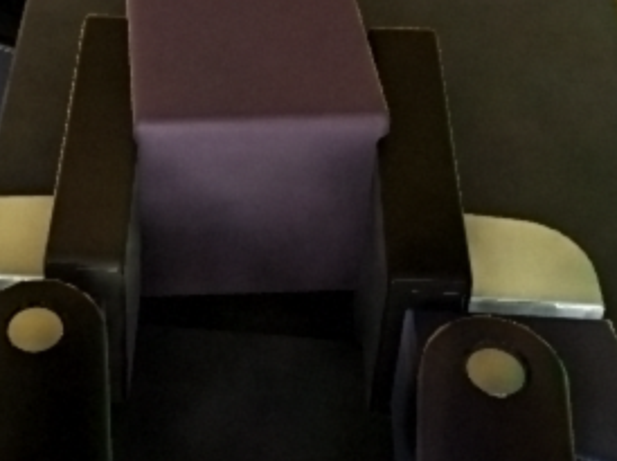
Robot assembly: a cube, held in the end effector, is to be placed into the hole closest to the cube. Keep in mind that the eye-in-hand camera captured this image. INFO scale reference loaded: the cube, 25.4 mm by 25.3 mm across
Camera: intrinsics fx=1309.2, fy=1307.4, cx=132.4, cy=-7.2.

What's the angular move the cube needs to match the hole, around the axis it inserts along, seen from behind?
8 degrees clockwise
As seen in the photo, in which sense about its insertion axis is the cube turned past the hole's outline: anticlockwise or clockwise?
anticlockwise
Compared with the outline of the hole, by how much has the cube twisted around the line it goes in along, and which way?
Anticlockwise, 8°.
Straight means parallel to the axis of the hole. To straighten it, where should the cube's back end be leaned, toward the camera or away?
It should be leaned toward the camera.
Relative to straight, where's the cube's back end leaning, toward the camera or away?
It's leaning away from the camera.
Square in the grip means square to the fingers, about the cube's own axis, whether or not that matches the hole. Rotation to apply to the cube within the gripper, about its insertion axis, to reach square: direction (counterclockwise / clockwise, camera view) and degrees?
clockwise, 6°
